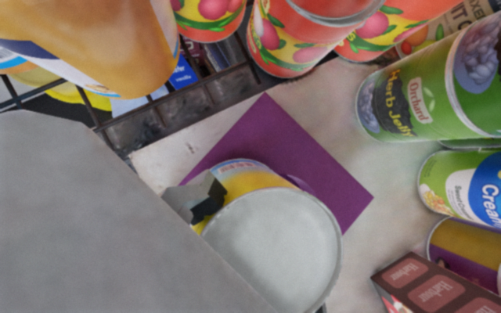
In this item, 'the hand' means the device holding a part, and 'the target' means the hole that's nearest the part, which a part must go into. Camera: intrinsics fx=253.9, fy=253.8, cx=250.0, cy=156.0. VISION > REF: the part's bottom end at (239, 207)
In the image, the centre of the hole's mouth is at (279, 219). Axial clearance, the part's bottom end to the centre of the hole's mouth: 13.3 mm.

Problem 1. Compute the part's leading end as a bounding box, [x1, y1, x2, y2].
[188, 158, 285, 252]
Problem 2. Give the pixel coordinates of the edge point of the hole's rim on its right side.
(322, 218)
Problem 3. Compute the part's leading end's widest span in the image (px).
100 px
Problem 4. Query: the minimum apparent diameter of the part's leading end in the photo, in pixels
91 px
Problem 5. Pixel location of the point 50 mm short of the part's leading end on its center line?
(256, 237)
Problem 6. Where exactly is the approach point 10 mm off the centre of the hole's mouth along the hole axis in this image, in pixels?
(282, 223)
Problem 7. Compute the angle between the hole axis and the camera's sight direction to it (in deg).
20°
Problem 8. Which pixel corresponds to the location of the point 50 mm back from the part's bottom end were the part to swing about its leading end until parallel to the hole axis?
(247, 225)
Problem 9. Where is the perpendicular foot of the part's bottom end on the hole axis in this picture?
(283, 224)
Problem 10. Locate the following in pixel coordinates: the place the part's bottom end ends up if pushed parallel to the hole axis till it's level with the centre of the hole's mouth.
(237, 203)
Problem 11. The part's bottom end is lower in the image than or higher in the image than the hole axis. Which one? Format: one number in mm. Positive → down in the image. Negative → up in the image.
-14.5
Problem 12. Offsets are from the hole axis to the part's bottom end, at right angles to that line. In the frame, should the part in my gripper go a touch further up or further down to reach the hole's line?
down
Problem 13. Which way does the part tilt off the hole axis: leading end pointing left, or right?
left
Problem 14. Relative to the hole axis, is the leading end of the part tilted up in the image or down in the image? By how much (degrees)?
up, 9°
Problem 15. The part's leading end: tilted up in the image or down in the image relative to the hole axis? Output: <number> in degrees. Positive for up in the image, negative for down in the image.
9
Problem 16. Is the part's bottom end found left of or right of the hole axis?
left
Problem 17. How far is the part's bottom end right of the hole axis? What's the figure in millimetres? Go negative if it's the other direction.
-34.5
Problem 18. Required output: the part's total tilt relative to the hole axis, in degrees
10°
